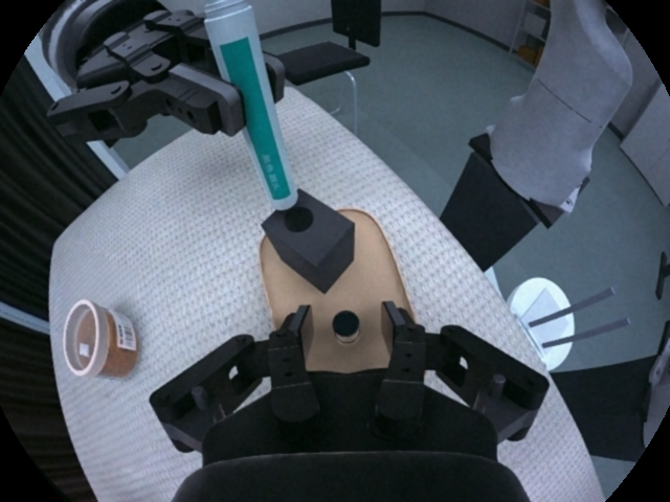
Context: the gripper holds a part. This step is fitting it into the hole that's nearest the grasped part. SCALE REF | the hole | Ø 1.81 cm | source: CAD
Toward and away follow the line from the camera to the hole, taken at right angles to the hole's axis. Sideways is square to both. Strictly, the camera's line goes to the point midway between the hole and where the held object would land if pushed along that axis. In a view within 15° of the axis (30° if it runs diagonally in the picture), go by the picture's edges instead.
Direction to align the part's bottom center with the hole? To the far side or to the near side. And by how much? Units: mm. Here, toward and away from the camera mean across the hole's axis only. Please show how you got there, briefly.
Bottom at (283, 198), hole at (298, 219)
Gap along the axis ≈ 12.3 mm
Pushed straight in, it lands at (288, 210)
Its miss has a component of 11.4 px to the far side
Scale that way ≈ 1.34 px/mm
Offset = 11.4 / 1.34 = 8.5 mm
Answer: 8.5 mm to the near side
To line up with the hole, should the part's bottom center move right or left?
right
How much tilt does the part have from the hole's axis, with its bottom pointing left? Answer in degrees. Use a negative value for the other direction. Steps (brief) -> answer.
Bottom at (283, 198)
50 mm back along its center line: (260, 128)
If it were straight, that would be at (258, 129)
The difference has a component of 2.0 px right
At about 2.37 px/mm, that's 2.0 / 2.37 = 0.8 mm
Its rear end leans asin(0.8 / 50) = 1° that way, so its bottom points left
Answer: 1
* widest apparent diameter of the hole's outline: 31 px
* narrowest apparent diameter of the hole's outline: 25 px
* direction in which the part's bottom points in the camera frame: [0.04, 0.44, 0.90]
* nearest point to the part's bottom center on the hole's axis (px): (294, 207)
